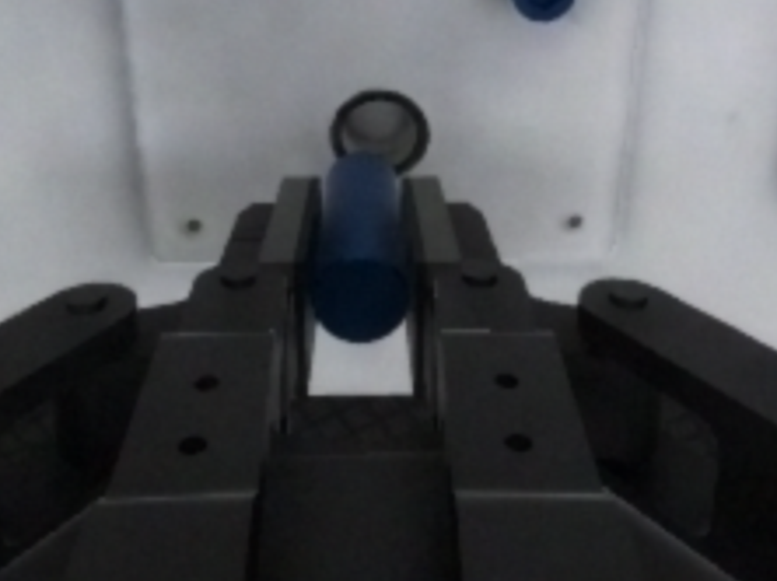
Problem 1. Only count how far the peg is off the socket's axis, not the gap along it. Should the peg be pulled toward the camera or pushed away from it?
pulled

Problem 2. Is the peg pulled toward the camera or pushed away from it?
pushed

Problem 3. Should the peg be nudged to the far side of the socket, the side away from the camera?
No

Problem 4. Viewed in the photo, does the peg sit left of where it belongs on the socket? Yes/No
Yes

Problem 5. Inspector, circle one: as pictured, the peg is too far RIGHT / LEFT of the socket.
Left

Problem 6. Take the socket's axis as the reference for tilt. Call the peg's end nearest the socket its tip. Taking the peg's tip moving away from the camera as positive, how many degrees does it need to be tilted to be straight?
-6°

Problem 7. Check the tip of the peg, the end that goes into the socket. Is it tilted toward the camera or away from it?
Away from it
